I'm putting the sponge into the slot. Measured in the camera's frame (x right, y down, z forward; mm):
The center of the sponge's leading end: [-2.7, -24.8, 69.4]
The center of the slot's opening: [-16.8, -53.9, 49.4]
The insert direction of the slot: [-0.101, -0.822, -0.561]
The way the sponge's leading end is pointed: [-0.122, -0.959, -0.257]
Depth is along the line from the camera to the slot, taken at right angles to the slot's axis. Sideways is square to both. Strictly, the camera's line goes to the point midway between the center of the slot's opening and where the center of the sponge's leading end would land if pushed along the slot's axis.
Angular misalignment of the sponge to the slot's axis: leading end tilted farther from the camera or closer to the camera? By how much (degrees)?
farther, 19°

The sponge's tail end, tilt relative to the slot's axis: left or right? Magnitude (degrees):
left, 1°

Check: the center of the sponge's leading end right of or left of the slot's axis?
right
